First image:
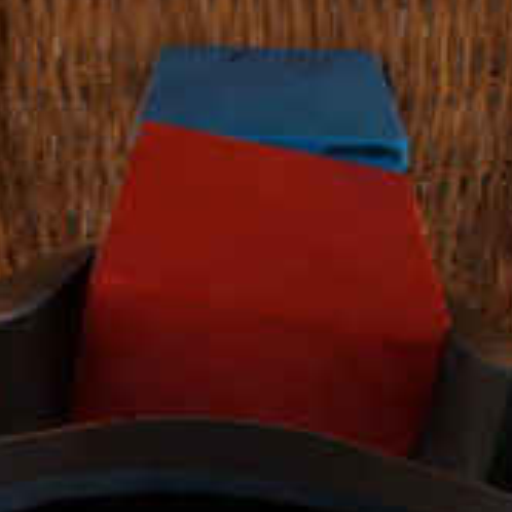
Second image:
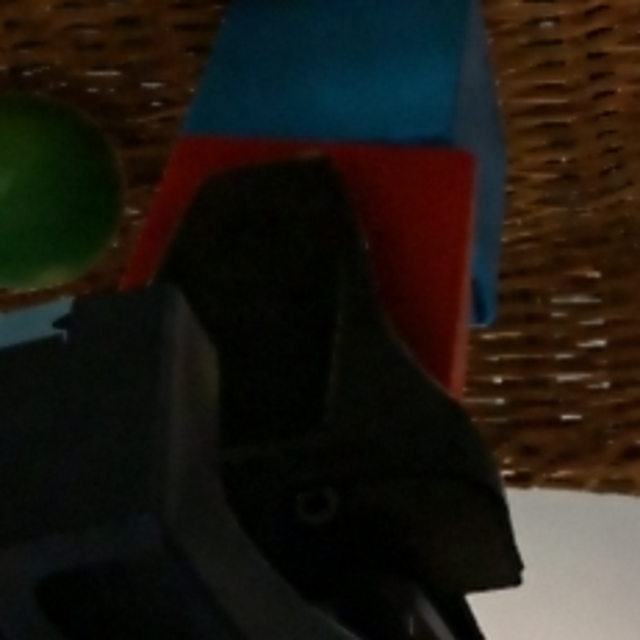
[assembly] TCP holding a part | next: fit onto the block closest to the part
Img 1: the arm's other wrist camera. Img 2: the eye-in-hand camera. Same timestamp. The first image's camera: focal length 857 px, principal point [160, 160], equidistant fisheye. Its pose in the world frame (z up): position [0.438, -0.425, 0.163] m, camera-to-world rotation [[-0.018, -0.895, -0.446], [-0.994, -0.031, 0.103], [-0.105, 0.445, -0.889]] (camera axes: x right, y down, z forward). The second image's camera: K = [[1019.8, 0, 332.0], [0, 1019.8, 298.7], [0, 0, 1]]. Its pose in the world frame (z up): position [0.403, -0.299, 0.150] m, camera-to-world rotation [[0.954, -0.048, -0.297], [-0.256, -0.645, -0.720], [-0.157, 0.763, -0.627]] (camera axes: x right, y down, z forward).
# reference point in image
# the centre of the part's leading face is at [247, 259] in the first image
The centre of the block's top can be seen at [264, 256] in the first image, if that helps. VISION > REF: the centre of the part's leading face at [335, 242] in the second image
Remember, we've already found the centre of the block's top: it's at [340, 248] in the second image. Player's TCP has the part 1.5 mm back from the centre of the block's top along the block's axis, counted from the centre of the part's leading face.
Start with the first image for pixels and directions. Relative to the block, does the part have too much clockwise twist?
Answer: Yes.
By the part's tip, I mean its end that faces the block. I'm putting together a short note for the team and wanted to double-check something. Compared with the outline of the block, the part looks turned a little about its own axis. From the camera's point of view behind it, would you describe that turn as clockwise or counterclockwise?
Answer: Clockwise
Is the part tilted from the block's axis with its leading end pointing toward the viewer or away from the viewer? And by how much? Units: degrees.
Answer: 0°
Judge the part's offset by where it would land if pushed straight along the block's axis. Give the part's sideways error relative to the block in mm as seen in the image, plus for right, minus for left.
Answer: -3.3 mm
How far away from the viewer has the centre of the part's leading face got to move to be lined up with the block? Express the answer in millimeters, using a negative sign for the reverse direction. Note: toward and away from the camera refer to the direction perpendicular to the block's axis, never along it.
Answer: 0.2
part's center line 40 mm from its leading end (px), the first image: [239, 403]
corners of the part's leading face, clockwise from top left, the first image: [140, 116], [409, 171], [335, 377], [103, 333]
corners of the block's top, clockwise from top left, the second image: [165, 159], [452, 131], [496, 328], [255, 338]
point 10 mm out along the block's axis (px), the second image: [332, 290]
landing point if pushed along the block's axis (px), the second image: [336, 236]
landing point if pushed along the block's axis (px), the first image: [247, 255]
